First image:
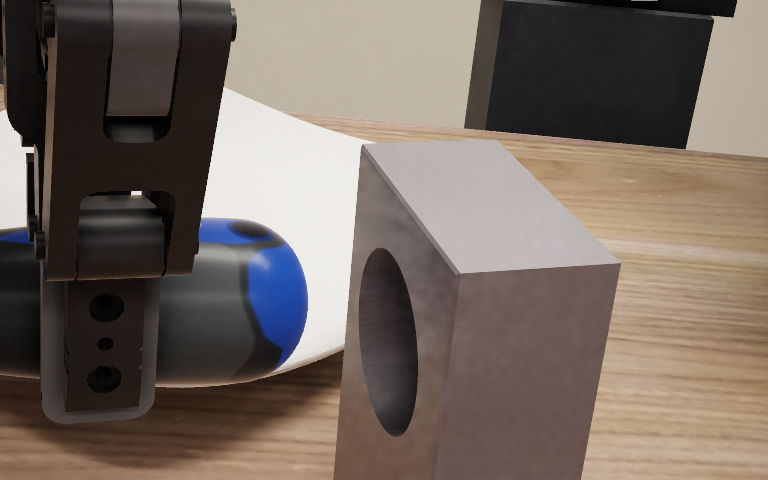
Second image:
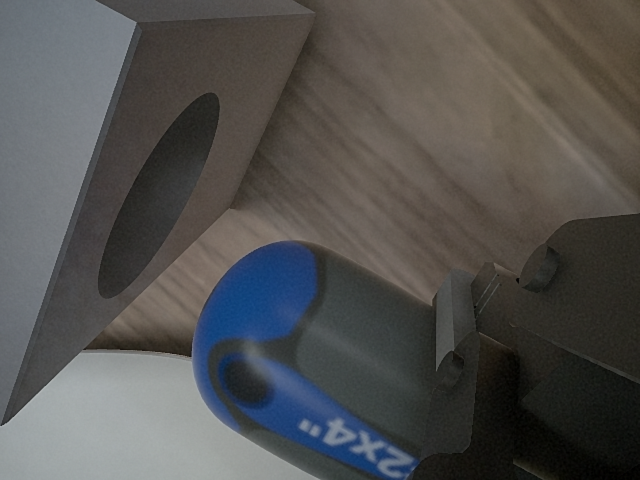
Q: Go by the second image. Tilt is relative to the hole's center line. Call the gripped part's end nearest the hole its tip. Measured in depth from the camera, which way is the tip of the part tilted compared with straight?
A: Away from the camera
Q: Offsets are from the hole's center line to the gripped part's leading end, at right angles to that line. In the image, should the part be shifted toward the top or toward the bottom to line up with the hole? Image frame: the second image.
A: Toward the top
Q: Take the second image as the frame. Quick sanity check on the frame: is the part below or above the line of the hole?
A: Below
